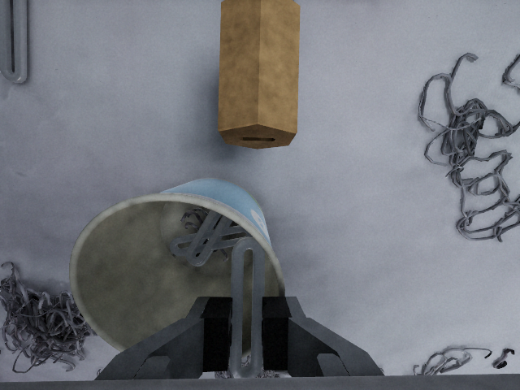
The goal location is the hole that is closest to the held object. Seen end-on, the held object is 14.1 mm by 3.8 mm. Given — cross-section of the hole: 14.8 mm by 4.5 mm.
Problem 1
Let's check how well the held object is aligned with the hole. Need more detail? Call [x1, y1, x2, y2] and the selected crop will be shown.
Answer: [90, 120, 360, 390]
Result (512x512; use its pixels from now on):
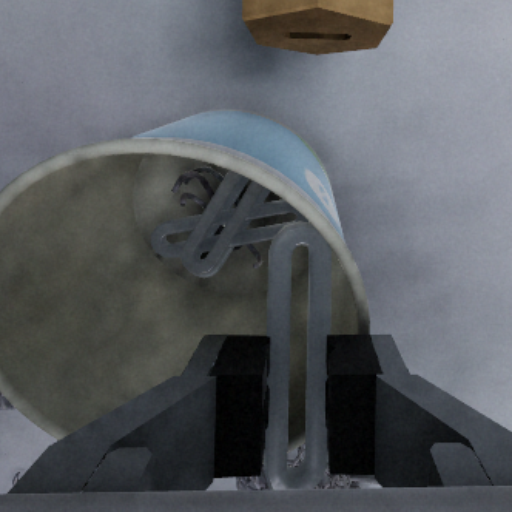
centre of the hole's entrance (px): [317, 36]
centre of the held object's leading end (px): [301, 222]
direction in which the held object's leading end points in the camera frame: [0.02, -1.00, 0.02]
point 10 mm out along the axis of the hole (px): [316, 80]
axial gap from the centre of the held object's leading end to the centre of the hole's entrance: 41.7 mm
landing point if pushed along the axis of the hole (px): [305, 36]

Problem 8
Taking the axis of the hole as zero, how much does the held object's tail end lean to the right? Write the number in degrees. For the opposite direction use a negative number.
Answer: 0

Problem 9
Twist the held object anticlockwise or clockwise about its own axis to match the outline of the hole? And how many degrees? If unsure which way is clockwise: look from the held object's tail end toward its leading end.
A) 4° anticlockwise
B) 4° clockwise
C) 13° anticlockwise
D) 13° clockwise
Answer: C

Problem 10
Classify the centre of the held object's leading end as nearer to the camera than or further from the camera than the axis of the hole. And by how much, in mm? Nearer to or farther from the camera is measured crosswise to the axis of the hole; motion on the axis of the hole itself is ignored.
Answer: 0.7 mm further

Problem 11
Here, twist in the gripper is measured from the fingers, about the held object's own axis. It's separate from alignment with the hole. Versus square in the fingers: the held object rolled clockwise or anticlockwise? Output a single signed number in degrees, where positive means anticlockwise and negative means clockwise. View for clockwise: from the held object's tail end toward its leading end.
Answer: -11
